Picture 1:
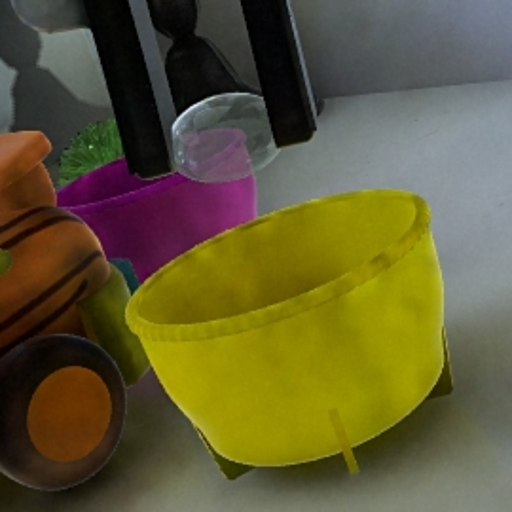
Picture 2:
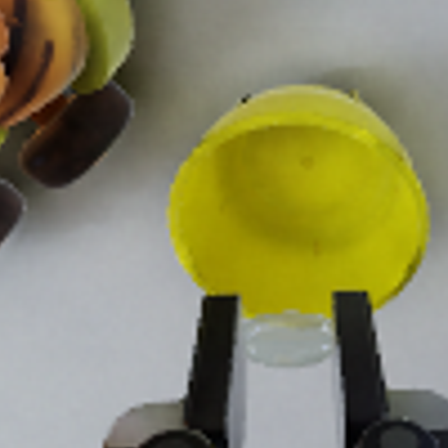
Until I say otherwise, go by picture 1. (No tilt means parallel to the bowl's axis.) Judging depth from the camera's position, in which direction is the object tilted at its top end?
Toward the camera's position
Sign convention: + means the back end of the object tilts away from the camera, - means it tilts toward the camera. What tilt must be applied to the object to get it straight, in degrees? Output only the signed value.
+26.5
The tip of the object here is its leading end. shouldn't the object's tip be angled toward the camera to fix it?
yes
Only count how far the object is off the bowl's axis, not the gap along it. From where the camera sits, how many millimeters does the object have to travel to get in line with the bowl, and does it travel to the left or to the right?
1 mm, to the right
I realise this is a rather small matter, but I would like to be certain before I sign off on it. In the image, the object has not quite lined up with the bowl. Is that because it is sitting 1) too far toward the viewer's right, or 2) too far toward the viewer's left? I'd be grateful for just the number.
2
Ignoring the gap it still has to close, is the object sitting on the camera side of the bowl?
Yes
